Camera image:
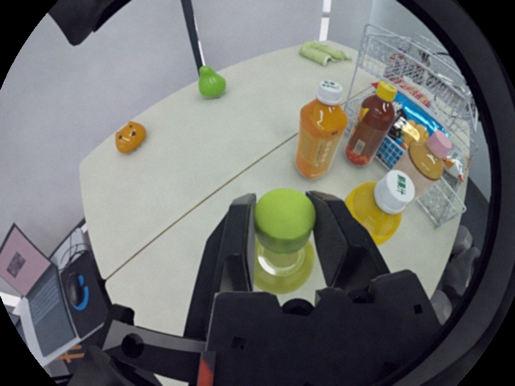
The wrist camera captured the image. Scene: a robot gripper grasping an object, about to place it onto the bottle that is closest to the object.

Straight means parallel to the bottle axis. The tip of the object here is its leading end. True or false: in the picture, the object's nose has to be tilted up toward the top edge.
True
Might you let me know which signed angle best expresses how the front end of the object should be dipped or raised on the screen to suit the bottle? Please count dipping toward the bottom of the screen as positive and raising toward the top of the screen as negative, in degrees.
-11°
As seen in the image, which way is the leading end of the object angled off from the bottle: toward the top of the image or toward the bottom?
bottom
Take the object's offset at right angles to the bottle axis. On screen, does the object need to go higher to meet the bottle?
No
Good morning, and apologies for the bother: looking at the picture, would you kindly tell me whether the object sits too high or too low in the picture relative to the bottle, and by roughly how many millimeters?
Too high, by 6.9 mm
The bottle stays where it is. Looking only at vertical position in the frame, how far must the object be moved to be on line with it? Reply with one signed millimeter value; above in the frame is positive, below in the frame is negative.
-6.9 mm
